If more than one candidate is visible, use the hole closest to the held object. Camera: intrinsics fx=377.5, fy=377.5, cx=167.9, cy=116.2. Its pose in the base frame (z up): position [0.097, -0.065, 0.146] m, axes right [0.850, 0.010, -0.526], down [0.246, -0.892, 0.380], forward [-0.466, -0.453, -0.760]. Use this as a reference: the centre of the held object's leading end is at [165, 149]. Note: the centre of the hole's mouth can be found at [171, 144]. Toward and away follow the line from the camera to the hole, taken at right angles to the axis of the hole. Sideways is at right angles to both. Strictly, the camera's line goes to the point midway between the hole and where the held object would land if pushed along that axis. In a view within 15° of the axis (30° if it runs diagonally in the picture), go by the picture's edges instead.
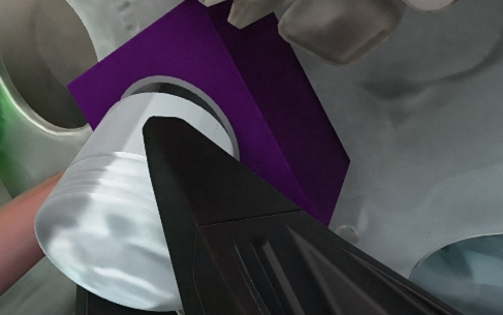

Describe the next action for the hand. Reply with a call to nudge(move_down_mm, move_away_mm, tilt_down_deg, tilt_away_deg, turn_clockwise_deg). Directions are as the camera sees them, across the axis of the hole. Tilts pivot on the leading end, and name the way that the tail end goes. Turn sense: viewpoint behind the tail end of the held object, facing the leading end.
nudge(0.0, 4.8, -18, 3, 0)
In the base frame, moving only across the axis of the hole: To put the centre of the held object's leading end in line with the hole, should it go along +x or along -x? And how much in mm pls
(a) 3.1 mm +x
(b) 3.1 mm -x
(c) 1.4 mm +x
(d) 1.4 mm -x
b
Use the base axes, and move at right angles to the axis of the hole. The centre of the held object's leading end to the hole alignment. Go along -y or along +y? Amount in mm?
3.7 mm -y
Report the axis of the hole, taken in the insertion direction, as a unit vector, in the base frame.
[0.00, 0.00, -1.00]
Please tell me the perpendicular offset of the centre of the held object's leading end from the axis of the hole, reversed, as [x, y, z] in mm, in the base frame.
[-3.1, -3.7, 0.0]
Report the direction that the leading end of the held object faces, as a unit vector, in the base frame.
[-0.27, 0.16, -0.95]
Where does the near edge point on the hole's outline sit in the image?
[213, 109]
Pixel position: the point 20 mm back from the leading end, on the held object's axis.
[146, 194]
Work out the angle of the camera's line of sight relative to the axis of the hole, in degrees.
43
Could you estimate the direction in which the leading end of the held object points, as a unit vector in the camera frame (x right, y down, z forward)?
[0.27, -0.57, 0.77]
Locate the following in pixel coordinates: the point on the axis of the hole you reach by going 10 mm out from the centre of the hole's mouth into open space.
[156, 157]
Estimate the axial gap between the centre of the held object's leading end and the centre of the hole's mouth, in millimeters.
9.0
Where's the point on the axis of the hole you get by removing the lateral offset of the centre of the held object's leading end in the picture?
[157, 156]
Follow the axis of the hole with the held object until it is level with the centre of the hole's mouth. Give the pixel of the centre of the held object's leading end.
[179, 137]
